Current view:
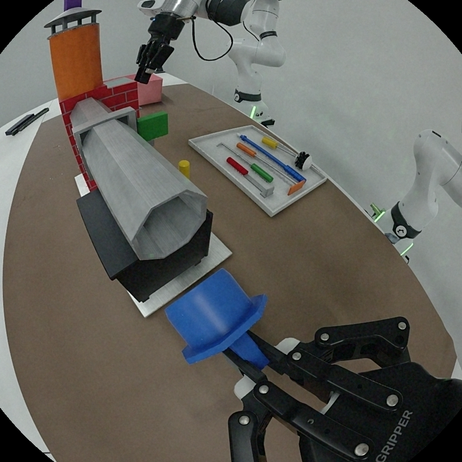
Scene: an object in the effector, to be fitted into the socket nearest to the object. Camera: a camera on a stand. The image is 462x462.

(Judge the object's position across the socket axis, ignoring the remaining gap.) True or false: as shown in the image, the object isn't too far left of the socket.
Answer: False
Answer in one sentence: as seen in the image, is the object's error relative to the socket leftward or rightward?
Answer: Its error is leftward.
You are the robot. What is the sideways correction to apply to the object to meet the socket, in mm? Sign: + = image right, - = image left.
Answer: +14.9 mm
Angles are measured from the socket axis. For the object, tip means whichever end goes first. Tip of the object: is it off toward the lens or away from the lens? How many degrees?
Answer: Toward the lens, 14°
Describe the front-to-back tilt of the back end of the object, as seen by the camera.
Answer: Leaning away from the camera
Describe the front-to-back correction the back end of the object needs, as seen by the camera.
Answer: Leaning toward the camera
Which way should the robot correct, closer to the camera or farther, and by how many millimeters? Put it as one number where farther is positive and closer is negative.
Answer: -9.0 mm
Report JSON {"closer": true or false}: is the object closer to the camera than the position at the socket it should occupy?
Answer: {"closer": false}
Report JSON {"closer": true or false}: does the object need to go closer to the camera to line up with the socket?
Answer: {"closer": true}
